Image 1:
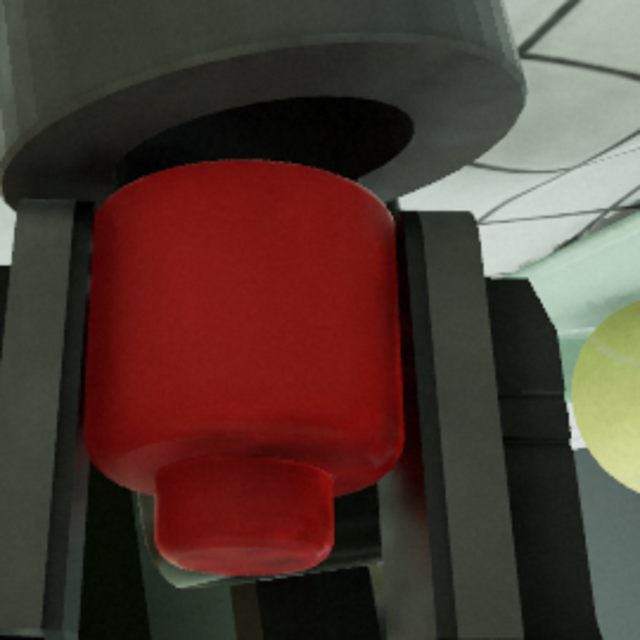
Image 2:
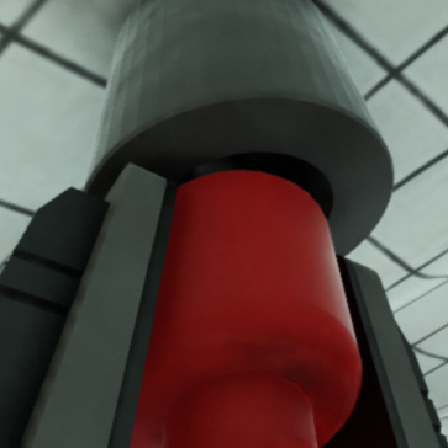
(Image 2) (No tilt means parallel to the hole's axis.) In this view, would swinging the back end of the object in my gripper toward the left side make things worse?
Yes
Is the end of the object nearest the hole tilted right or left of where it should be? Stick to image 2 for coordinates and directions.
right
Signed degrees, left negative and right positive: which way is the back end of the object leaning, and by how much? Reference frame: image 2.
-3°
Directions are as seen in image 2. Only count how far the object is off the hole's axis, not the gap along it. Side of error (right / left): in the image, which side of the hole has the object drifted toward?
Left
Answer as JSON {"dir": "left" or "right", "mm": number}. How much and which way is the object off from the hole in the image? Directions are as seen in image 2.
{"dir": "left", "mm": 2.3}
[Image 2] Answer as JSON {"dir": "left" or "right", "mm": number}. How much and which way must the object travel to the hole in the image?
{"dir": "right", "mm": 2.3}
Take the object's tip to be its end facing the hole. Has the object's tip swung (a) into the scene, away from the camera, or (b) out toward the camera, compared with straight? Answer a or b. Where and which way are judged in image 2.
a
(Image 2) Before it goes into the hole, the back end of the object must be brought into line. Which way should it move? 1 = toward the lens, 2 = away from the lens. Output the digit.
2
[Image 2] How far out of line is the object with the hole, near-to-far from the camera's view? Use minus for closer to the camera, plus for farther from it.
-2.2 mm
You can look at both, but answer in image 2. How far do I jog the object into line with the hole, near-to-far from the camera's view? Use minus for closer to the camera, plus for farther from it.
+2.2 mm
